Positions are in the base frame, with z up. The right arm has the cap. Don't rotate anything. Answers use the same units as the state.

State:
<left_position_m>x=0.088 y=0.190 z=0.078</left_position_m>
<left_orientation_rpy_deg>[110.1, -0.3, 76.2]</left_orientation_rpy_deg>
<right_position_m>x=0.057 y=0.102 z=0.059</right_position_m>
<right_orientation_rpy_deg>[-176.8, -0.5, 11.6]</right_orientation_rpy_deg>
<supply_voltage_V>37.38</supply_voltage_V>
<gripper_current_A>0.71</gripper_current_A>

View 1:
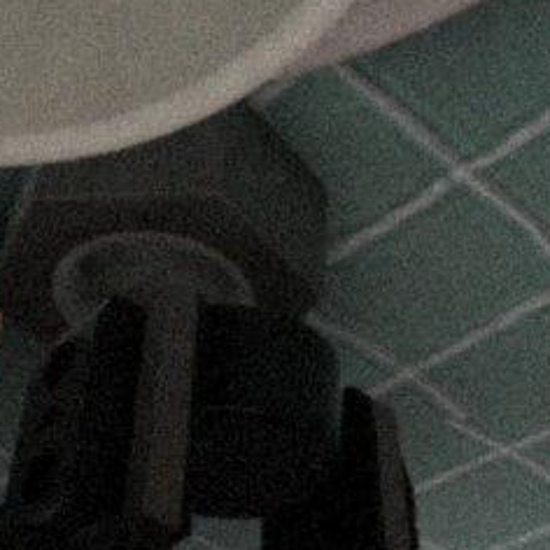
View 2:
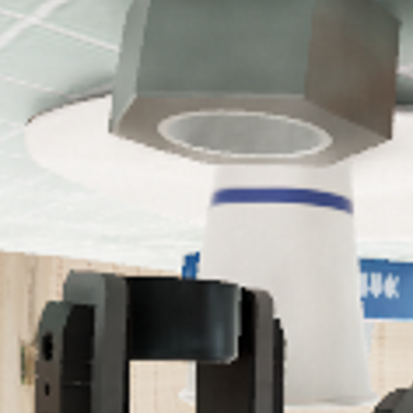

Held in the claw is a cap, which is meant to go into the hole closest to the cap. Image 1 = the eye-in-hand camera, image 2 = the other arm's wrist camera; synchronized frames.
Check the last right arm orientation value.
[-176.8, -0.5, 11.6]

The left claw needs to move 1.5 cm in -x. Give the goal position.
x=0.073 y=0.190 z=0.078
